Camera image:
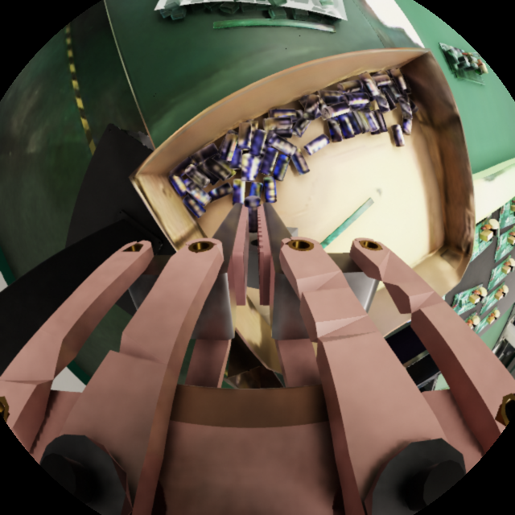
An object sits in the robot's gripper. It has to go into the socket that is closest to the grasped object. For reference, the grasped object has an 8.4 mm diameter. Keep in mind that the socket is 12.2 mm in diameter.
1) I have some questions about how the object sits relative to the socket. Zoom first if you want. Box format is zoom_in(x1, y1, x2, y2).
zoom_in(170, 180, 270, 280)
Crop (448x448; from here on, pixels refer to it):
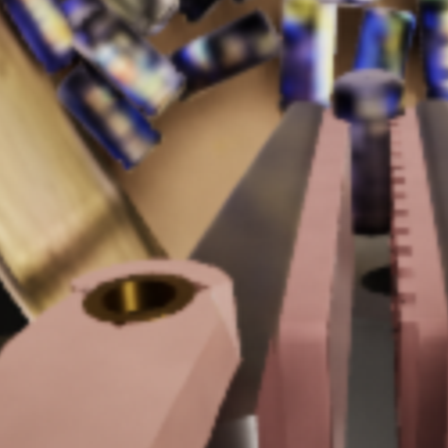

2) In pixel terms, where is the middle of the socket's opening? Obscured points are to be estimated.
(408, 278)

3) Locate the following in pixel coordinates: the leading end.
(372, 224)

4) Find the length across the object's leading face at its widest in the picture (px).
68 px

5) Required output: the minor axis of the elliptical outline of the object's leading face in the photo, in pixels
31 px

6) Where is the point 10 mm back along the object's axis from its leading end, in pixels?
(369, 146)

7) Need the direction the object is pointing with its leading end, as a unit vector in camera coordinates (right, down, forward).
[0.02, 0.83, 0.56]

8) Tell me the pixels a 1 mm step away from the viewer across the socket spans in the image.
2.7

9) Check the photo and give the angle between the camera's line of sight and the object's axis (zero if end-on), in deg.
64 degrees

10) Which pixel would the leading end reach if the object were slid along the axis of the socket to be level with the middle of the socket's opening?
(376, 280)

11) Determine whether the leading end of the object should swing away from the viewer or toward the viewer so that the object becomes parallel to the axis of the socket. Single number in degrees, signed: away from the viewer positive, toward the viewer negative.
-10

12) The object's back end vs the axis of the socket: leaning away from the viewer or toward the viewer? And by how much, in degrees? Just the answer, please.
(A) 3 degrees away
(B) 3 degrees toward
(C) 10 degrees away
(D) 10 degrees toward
D

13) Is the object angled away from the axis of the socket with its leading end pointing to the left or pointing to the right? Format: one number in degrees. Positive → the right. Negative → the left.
-2
